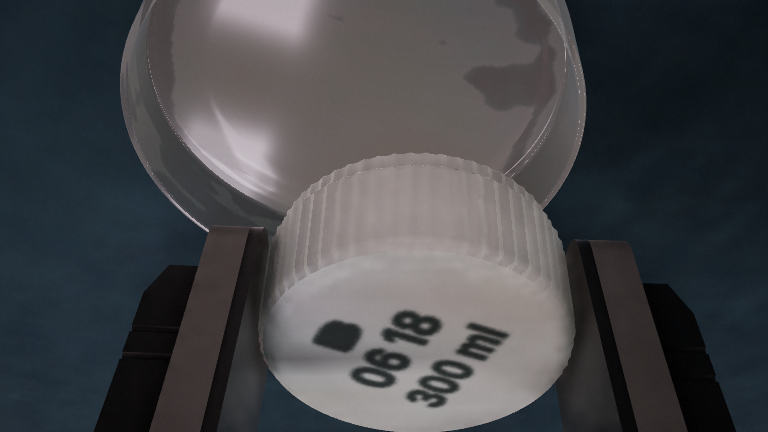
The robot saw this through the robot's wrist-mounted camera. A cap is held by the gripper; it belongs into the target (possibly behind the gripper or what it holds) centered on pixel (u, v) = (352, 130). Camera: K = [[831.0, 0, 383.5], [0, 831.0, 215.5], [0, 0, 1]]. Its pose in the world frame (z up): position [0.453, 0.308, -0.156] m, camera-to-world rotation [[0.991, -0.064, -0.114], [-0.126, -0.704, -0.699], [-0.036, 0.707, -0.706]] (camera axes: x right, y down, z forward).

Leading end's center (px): (415, 255)
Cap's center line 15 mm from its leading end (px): (414, 341)
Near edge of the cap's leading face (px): (425, 150)
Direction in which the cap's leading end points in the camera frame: [0.03, -0.71, 0.71]
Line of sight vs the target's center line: 39°
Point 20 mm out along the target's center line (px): (341, 242)
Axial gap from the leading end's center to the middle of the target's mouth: 5.1 mm
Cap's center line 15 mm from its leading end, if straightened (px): (414, 341)

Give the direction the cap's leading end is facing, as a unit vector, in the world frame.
[0.00, 0.00, -1.00]

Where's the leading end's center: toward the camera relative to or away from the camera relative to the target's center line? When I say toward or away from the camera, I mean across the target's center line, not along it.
Away

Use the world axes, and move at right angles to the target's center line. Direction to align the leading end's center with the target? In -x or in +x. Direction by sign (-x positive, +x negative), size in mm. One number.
6.4

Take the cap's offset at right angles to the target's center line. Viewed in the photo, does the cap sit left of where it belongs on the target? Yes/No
No

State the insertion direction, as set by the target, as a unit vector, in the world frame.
[0.00, 0.00, -1.00]

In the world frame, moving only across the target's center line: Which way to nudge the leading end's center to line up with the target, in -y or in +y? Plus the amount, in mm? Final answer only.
+y, 19.3 mm

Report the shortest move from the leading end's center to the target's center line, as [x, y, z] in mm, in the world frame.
[-6.4, 19.3, 0.0]

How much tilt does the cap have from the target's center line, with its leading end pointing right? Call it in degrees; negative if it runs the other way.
0
